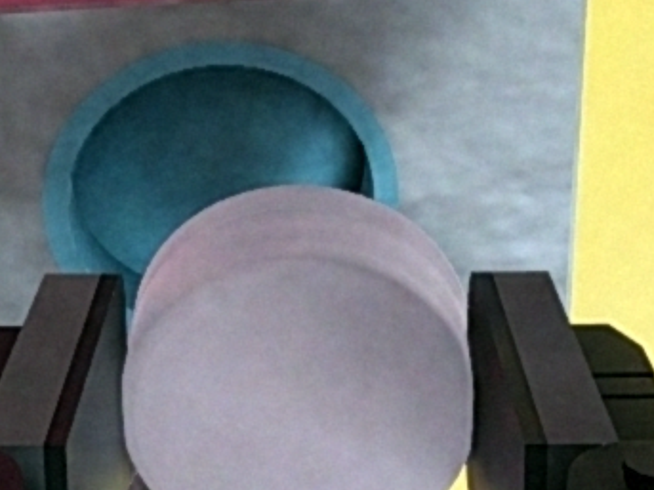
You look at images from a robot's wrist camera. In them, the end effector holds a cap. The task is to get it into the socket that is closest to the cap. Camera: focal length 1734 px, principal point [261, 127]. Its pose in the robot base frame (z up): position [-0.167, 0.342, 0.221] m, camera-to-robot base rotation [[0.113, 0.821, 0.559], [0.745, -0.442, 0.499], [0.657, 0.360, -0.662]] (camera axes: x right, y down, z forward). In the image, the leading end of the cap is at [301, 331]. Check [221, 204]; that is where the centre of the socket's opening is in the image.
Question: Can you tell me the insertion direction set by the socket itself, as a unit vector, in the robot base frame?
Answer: [0.12, 0.59, -0.79]

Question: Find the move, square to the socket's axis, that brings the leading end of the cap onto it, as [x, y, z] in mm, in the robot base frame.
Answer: [-0.3, -5.2, -4.0]

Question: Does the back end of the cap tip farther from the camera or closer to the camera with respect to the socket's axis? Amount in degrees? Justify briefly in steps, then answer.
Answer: Leading end at [301, 331]
10 mm back along its center line: [298, 391]
If it were straight, that would be at [310, 391]
The difference has a component of 1.4 px closer to the camera
At about 8.94 px/mm, that's 1.4 / 8.94 = 0.2 mm
Its back end leans asin(0.2 / 10) = 1° that way, so its leading end points farther from the camera
Final answer: closer, 1 degree

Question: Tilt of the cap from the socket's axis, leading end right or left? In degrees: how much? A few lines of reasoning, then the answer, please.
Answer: Leading end at [301, 331]
10 mm back along its center line: [298, 391]
If it were straight, that would be at [310, 391]
The difference has a component of 12.4 px left
At about 10.88 px/mm, that's 12.4 / 10.88 = 1.1 mm
Its back end leans asin(1.1 / 10) = 6° that way, so its leading end points right
Final answer: right, 6 degrees

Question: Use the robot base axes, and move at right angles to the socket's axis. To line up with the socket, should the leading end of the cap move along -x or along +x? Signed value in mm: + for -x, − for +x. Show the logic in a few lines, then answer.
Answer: Move right ≈ -6.5 mm, along [0.02, 0.80, 0.60]
Move farther from the camera ≈ -0.2 mm, along [0.99, -0.09, 0.09]
x: -6.5 × 0.02 + -0.2 × 0.99 = -0.3 mm
Final answer: 0.3

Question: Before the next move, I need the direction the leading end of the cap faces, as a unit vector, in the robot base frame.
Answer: [0.14, 0.68, -0.72]
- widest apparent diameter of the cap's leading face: 335 px
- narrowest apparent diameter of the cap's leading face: 281 px
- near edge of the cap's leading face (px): [284, 184]
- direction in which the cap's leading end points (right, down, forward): [0.05, -0.45, 0.89]
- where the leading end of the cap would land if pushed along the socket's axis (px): [280, 198]
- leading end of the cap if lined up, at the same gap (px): [234, 338]
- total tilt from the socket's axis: 7 degrees
